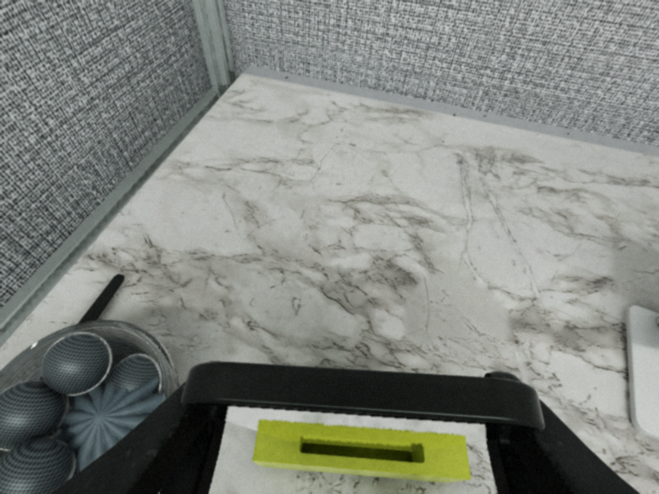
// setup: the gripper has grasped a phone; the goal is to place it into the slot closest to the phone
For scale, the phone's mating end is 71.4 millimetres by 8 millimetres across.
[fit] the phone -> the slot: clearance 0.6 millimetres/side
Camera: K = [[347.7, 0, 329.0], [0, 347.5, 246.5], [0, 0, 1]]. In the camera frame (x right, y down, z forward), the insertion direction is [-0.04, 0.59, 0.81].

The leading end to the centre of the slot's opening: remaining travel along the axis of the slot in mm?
Hard to tell when looking along the axis: about 9 to 33 mm. A look from the side would help.
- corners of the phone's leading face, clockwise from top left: (299, 426), (407, 434), (407, 450), (297, 442)
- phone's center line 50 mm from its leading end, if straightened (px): (363, 420)
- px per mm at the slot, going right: 1.7
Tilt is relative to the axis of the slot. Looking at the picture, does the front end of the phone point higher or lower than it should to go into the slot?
higher
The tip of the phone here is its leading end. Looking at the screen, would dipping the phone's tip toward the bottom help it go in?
Yes
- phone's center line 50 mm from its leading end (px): (352, 430)
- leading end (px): (352, 438)
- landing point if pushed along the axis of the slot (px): (348, 443)
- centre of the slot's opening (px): (362, 448)
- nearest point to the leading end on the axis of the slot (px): (366, 443)
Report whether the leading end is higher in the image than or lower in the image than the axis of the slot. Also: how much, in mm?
higher, 2.6 mm
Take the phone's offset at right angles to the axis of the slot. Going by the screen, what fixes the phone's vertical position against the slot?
Bring it lower
